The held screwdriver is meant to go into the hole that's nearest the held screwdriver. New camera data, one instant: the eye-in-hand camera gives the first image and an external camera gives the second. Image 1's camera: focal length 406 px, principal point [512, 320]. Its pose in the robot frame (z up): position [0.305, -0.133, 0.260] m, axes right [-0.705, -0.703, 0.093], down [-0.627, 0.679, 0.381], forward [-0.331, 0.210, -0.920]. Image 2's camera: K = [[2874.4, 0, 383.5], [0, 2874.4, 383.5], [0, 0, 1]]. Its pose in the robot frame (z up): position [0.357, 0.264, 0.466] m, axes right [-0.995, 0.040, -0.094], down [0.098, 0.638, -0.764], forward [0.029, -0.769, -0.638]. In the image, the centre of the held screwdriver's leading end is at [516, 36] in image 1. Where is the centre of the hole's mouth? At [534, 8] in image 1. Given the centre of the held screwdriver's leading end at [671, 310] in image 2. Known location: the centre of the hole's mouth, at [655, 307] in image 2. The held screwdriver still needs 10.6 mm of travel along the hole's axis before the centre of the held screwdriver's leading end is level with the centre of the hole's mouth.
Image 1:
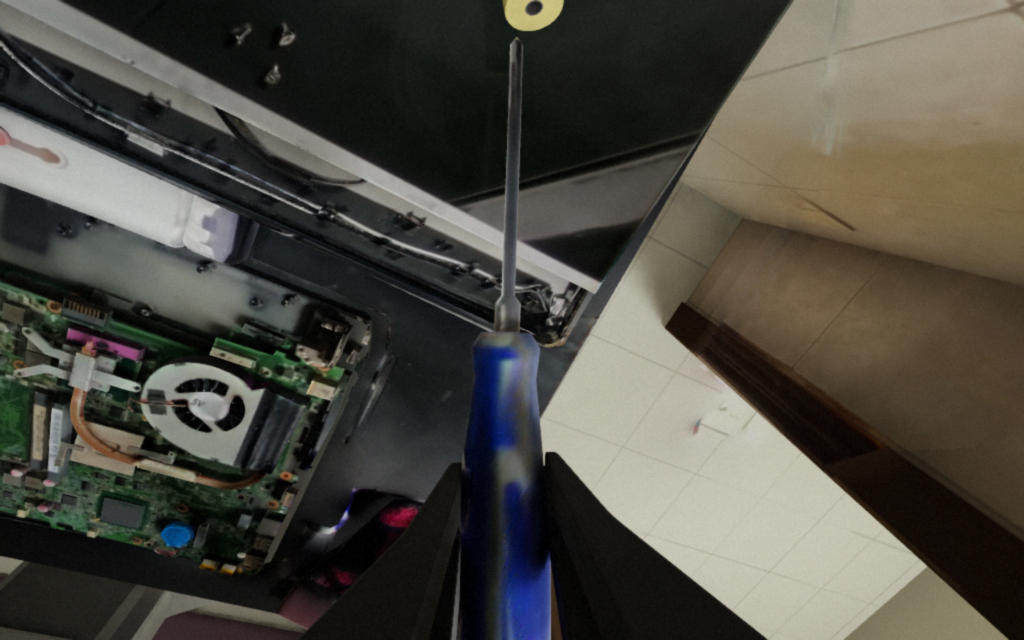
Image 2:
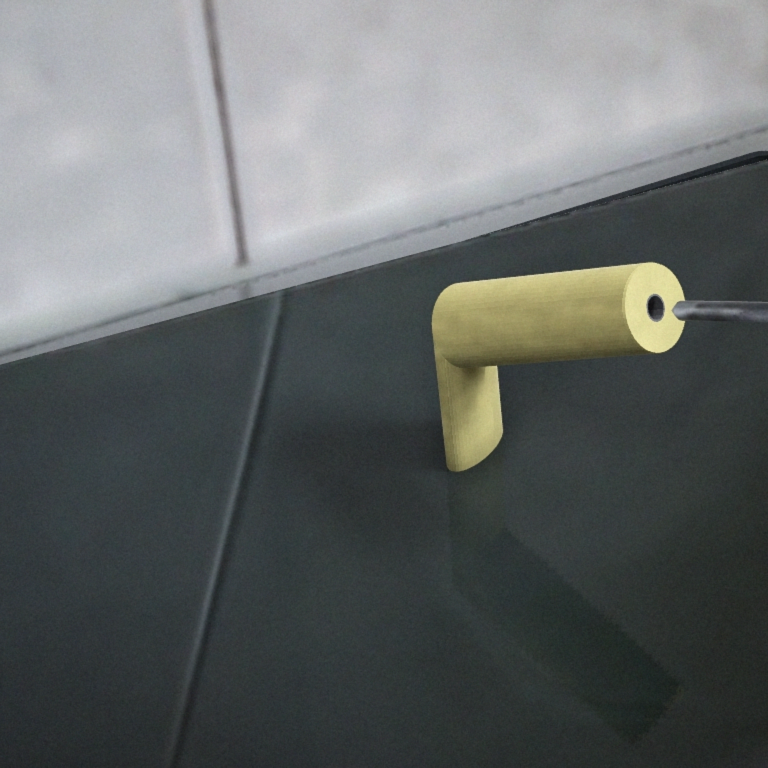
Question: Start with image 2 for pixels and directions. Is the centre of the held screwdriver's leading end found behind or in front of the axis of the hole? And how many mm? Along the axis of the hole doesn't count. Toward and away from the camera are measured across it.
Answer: 7 mm in front
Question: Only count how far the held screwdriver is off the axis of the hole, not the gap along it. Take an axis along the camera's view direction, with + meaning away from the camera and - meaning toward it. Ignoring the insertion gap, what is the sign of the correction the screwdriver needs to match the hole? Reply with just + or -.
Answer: +
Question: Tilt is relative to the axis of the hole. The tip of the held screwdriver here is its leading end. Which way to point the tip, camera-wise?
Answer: Toward the camera.
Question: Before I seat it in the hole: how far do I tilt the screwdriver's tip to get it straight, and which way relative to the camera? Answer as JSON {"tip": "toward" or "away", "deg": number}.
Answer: {"tip": "toward", "deg": 8.5}
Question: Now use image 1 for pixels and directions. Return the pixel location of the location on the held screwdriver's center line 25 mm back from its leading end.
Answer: [514, 119]
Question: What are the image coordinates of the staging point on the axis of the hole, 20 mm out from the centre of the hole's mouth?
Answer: [543, 71]
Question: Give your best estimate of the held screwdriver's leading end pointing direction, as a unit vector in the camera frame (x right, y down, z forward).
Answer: [0.02, -1.00, 0.09]
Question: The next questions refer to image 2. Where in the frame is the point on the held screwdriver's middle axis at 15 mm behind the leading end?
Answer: [722, 310]
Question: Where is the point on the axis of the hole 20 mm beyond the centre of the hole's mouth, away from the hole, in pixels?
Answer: [733, 300]
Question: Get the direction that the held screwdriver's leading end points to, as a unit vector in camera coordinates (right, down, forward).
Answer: [-0.56, -0.02, 0.83]
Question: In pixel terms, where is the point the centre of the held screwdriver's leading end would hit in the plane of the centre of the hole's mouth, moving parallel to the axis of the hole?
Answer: [630, 314]
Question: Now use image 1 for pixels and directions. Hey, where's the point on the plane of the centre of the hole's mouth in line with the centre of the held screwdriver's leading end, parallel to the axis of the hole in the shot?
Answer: [511, 1]
